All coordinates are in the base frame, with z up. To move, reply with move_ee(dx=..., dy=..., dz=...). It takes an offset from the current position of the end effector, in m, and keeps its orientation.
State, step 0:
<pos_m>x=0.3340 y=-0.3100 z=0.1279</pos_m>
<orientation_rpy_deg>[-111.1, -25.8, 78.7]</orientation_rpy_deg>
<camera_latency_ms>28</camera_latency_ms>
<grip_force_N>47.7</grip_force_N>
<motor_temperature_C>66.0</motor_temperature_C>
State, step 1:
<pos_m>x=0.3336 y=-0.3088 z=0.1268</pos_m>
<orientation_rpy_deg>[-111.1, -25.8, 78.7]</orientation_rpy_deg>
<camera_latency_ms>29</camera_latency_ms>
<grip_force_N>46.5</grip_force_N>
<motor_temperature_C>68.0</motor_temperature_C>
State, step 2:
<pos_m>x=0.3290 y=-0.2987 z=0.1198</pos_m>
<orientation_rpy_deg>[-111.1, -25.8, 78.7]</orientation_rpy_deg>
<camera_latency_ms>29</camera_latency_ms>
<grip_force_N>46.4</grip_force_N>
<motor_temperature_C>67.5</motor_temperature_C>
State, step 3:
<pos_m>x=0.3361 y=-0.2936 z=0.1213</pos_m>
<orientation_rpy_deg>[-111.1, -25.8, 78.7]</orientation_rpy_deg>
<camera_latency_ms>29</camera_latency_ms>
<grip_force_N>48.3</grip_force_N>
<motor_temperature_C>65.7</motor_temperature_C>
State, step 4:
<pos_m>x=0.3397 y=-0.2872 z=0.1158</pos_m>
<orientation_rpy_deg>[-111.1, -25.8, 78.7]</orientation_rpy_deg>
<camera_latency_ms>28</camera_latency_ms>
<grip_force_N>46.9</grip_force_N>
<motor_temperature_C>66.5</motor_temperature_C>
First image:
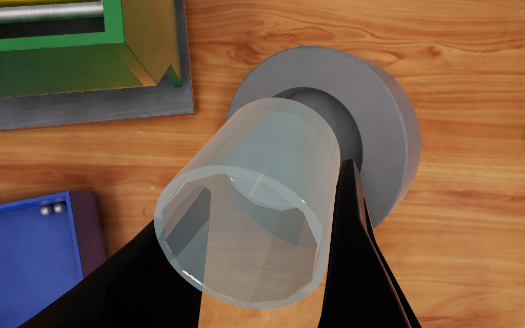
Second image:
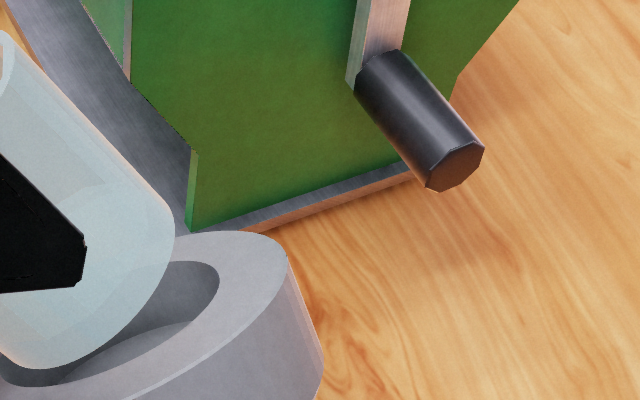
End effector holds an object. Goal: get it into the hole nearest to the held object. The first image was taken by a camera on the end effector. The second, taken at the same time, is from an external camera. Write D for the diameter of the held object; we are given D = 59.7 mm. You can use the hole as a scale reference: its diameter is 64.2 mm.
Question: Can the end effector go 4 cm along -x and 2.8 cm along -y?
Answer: move_ee(dx=-0.0400, dy=-0.0280, dz=0.0000)
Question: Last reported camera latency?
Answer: 28 ms
